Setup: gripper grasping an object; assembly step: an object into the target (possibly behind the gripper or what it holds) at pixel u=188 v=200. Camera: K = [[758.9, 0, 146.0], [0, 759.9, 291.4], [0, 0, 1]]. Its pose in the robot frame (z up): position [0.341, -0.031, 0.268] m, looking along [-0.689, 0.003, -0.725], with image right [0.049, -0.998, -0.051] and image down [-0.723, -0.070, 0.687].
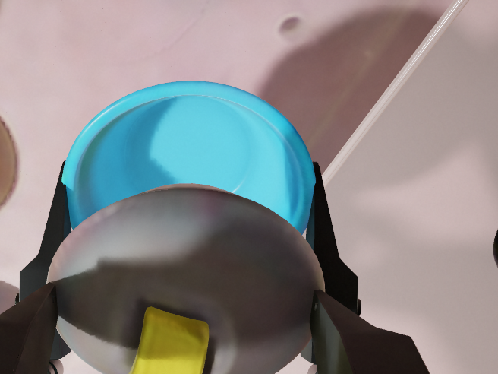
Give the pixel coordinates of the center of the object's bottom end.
(187, 251)

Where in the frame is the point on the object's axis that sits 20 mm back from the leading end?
(185, 309)

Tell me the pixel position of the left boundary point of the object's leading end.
(100, 249)

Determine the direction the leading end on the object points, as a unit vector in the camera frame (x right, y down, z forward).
[0.06, -0.69, 0.72]

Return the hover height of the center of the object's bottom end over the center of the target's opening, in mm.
44

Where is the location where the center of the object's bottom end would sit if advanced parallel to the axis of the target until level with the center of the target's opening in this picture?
(189, 150)

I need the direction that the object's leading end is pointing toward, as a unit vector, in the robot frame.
[0.00, -0.01, -1.00]

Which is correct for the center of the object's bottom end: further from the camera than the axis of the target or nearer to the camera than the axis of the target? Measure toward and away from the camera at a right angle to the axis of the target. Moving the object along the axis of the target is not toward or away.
nearer

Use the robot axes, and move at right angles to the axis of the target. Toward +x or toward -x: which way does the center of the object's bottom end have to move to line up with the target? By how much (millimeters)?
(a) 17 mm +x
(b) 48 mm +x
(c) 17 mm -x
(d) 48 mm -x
c

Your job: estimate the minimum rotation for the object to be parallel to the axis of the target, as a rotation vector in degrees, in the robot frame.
[0, 0, 0]

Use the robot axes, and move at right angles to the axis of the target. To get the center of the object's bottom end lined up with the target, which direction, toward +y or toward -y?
-y

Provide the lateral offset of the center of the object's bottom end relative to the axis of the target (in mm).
17
